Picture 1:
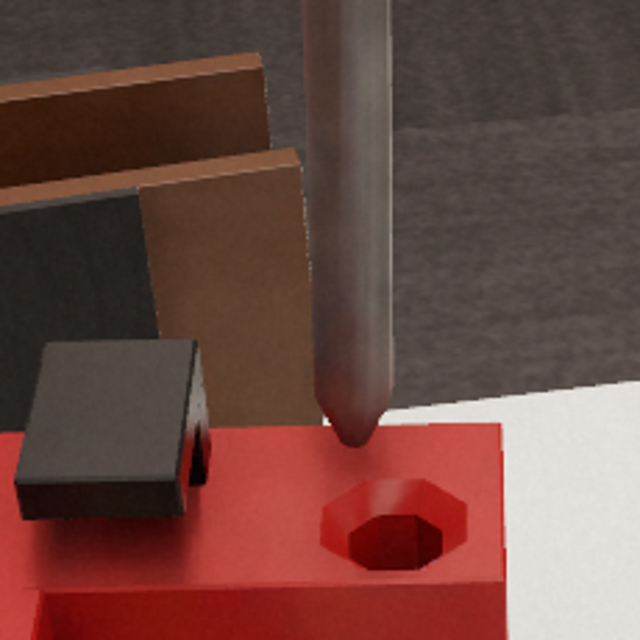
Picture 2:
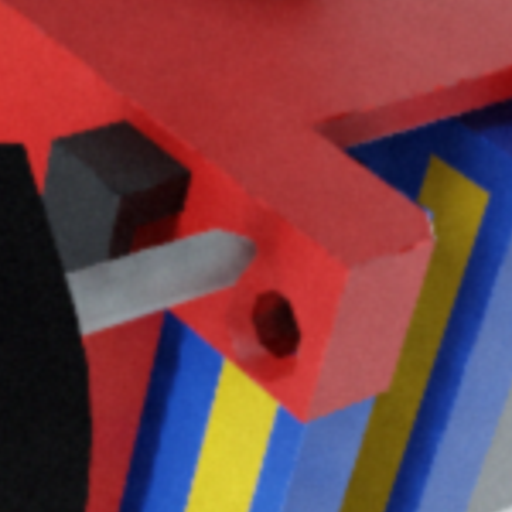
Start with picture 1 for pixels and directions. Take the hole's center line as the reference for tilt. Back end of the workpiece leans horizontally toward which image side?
Right

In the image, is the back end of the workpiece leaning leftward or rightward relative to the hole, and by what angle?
Rightward, 2.9°

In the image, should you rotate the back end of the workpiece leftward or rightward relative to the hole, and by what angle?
Leftward, 2.9°

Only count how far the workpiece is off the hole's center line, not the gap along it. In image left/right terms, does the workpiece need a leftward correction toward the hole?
No

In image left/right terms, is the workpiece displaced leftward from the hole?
Yes

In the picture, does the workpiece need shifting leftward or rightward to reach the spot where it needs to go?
It needs shifting rightward.

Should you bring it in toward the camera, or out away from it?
In toward the camera

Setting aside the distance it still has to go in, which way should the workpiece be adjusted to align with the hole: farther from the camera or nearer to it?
Nearer

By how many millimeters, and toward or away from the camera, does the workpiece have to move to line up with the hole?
9 mm toward the camera.

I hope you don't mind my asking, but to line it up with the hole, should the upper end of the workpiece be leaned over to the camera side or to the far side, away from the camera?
Camera side

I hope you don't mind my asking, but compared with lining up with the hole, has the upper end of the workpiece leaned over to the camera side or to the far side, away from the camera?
Far side
